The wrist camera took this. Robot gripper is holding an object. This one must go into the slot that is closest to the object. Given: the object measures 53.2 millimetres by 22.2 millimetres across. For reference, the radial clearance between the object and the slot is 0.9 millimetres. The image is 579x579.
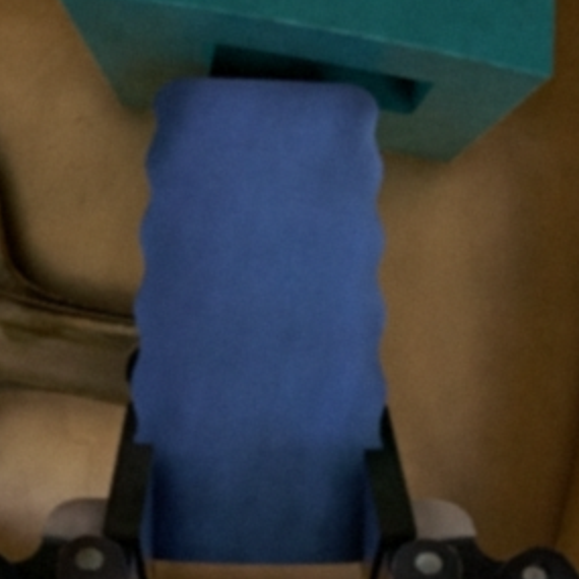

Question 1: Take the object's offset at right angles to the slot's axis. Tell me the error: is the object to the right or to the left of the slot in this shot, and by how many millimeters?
To the left, 11 millimeters
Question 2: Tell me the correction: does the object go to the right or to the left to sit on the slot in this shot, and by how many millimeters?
To the right, 11 millimeters
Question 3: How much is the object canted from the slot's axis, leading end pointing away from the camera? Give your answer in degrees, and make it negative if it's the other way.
6.4
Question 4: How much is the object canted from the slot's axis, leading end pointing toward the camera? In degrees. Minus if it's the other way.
-6.4
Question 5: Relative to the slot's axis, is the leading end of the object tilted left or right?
Left
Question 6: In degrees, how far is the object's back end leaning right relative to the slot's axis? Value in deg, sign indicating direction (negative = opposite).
8.3
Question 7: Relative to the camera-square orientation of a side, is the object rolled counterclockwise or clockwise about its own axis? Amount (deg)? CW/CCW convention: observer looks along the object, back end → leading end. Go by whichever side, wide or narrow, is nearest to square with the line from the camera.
Clockwise, 0.6°
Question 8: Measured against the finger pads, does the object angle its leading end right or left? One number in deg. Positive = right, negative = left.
0.2
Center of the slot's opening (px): (314, 79)
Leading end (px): (264, 97)
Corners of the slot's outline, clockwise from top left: (201, 40), (434, 83), (411, 115), (208, 78)
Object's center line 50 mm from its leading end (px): (258, 301)
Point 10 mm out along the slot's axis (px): (307, 117)
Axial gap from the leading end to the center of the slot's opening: 6 mm
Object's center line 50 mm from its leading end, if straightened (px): (226, 300)
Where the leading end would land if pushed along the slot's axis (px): (268, 74)
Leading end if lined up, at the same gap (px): (310, 103)
